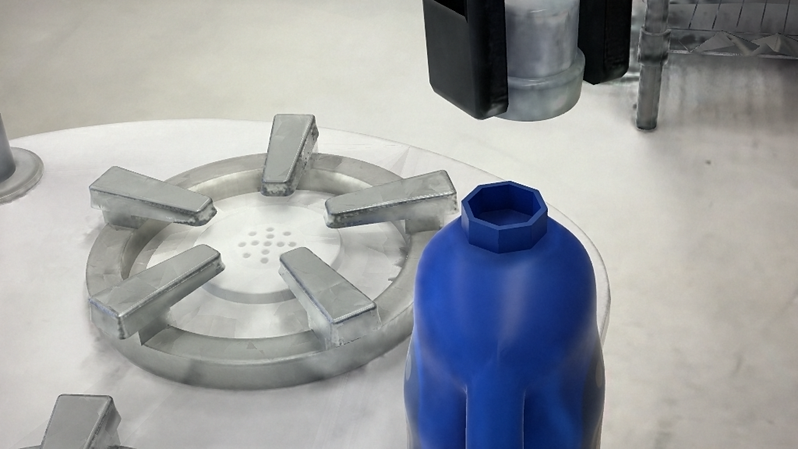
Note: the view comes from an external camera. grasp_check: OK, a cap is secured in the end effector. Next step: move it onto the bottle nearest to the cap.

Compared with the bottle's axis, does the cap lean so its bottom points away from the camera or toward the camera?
Away
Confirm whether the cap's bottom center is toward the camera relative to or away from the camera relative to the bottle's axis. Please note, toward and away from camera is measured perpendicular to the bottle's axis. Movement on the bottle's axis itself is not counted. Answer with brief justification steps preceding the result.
Bottom at x=520, y=89, bottle at x=504, y=204
Gap along the axis ≈ 32.1 mm
Pushed straight on, it lands at x=518, y=216
Its miss has a component of 12.0 px toward the camera
Scale that way ≈ 2.52 px/mm
Offset = 12.0 / 2.52 = 4.8 mm
Answer: Toward
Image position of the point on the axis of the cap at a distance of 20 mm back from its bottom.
x=529, y=4
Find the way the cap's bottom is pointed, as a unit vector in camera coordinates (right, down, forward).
[-0.02, 0.76, 0.65]
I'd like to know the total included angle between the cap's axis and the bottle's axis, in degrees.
7°
